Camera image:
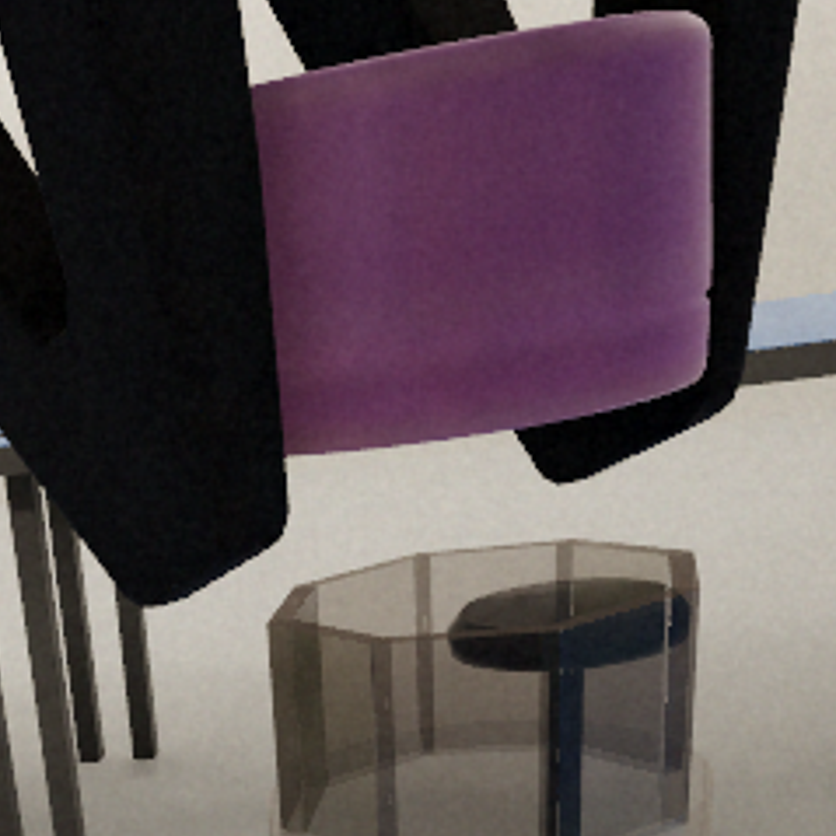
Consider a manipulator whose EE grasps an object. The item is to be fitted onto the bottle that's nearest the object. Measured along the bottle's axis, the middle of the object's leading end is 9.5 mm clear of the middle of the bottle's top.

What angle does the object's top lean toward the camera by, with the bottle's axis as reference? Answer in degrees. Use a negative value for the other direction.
0
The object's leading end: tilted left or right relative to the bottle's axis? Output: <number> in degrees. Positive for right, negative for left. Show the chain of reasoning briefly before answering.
Leading end at (421, 409)
10 mm back along its center line: (416, 215)
If it were straight, that would be at (416, 215)
The difference has a component of 0.4 px left
At about 19.04 px/mm, that's 0.4 / 19.04 = 0.0 mm
Its top leans asin(0.0 / 10) = 0° that way
So: 0
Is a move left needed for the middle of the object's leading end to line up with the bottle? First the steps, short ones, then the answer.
Leading end at (421, 409), bottle at (480, 587)
Gap along the axis ≈ 9.5 mm
Pushed straight on, it lands at (424, 577)
Its miss has a component of 55.2 px left
Scale that way ≈ 17.63 px/mm
Offset = 55.2 / 17.63 = 3.1 mm
So: no
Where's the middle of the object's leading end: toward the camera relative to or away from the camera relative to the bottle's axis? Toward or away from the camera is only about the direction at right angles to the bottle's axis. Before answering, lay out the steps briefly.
Leading end at (421, 409), bottle at (480, 587)
Gap along the axis ≈ 9.5 mm
Pushed straight on, it lands at (424, 577)
Its miss has a component of 15.1 px away from the camera
Scale that way ≈ 3.66 px/mm
Offset = 15.1 / 3.66 = 4.1 mm
So: away
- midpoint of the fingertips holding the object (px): (437, 514)
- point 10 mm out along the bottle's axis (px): (478, 402)
